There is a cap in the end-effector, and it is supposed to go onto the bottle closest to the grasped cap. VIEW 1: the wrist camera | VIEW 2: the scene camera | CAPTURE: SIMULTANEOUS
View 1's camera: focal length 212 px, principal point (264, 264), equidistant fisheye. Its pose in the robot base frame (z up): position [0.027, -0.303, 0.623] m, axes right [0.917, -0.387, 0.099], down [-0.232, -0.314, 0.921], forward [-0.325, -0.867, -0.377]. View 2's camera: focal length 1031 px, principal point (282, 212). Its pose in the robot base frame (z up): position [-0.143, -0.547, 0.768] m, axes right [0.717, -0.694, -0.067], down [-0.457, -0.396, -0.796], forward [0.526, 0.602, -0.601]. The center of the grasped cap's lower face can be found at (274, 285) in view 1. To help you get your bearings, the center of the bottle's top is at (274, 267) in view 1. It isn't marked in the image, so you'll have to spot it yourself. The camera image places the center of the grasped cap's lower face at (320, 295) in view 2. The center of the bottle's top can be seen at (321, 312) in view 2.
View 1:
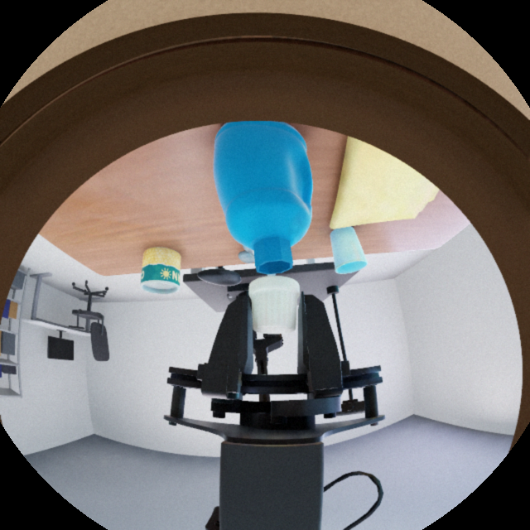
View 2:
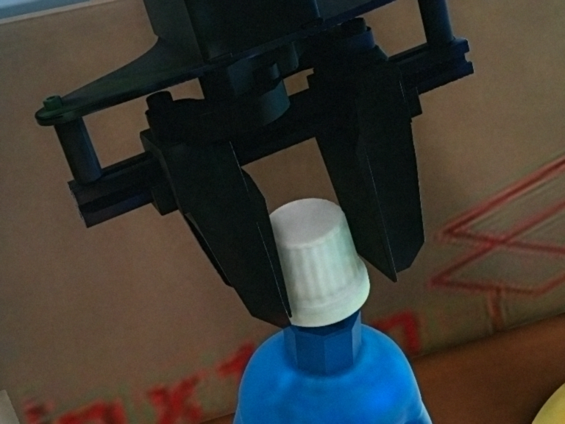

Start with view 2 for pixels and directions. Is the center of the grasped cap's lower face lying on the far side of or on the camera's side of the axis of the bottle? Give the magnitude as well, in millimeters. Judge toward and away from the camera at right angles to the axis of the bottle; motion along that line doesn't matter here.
Camera's side, 3 mm

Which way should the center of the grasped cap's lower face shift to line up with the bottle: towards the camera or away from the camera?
Away

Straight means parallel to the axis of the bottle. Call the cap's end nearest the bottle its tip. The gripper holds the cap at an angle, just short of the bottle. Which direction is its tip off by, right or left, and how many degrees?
Right, 8 degrees

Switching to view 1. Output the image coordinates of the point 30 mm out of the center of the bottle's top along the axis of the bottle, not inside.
(281, 325)

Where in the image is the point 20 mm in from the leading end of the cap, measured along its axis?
(274, 323)

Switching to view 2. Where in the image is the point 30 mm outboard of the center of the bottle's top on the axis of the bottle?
(315, 222)

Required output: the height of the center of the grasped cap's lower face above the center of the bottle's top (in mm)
9 mm

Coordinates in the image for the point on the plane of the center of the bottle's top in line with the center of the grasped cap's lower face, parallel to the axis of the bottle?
(321, 320)

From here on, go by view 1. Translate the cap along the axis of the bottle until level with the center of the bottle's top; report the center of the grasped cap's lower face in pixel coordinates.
(272, 269)

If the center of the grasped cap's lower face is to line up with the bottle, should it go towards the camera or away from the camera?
Towards

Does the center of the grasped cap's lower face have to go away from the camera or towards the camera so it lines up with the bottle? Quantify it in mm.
Towards, 3 mm
